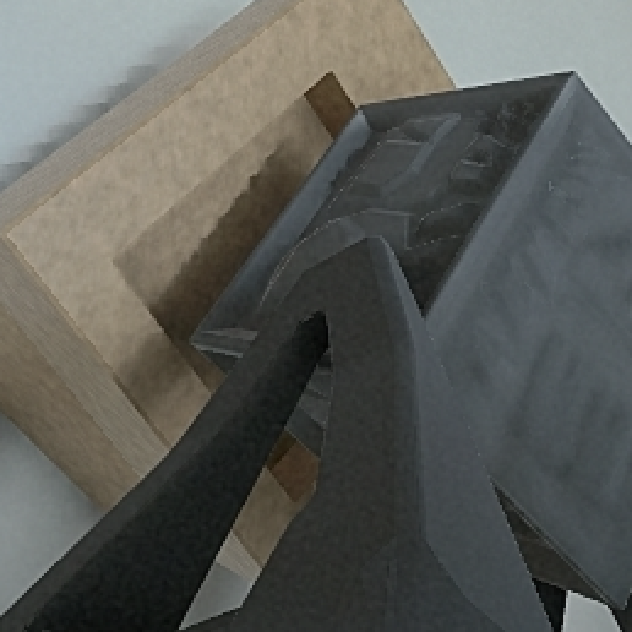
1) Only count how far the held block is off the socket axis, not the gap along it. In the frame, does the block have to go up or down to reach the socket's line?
It has to go up in the frame.
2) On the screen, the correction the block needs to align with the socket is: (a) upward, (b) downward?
(a) upward
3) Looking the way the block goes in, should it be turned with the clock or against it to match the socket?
With it
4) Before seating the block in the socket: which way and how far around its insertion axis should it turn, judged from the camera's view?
clockwise 11°
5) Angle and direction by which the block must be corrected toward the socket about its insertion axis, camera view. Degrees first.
11° clockwise
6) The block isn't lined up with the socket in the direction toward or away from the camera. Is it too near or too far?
Too far
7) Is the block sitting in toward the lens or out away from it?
out
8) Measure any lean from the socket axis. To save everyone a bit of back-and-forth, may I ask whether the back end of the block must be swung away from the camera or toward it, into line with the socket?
Toward
